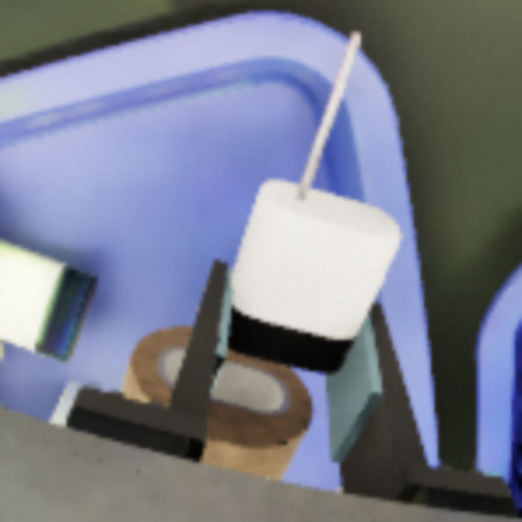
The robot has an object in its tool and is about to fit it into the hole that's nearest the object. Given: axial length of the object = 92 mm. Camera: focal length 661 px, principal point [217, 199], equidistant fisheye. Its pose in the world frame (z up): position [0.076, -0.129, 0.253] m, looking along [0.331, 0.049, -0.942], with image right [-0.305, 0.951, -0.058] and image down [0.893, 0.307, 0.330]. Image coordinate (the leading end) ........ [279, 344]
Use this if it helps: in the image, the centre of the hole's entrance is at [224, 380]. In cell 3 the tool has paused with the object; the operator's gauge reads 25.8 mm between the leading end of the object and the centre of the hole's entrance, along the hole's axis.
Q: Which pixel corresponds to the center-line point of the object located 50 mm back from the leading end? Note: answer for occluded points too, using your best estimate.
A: [337, 196]
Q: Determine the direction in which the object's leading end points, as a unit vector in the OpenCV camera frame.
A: [-0.26, 0.87, 0.42]
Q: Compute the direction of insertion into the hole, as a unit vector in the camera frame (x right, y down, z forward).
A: [-0.30, 0.89, 0.33]
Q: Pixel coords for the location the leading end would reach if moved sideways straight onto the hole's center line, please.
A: [250, 316]
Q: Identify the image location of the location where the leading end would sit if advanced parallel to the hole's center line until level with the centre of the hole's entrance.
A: [250, 409]
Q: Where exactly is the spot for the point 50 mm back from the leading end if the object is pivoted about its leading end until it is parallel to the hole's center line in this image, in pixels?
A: [342, 192]
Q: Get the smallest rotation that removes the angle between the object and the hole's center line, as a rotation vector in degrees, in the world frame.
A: [0, -5, -2]
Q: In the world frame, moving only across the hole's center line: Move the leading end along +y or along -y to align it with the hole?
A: -y
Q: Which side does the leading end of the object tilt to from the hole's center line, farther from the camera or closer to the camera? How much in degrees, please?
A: Farther, 6°
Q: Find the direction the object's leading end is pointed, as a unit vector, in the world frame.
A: [0.99, 0.04, -0.10]
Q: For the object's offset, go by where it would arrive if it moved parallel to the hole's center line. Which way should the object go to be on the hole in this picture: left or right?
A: left
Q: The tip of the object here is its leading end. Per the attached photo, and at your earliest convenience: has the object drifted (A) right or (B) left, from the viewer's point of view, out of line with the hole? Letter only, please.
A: A
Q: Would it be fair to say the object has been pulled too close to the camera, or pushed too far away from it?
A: pulled
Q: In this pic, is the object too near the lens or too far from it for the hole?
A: Too near
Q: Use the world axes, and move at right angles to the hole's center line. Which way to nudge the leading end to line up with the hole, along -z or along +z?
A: -z
